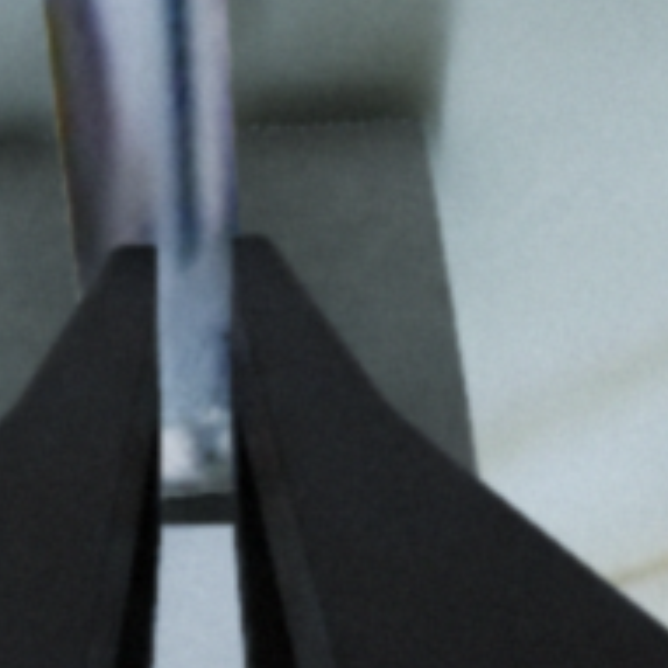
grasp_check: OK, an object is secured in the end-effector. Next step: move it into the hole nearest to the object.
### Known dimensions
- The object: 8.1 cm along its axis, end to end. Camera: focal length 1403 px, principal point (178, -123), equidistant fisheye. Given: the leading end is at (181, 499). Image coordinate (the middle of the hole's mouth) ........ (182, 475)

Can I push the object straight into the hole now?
No. Swing the object's back end 2° left and 12° to the near side, pivoting on its leading end. Shift the object 4.6 mm to the far side. Then slide it straight in.
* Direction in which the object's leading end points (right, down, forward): [0.06, 0.94, 0.33]
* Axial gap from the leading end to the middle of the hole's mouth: 3.0 mm
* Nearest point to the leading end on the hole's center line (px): (180, 459)
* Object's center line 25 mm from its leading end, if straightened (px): (156, 332)
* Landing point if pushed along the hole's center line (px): (184, 515)
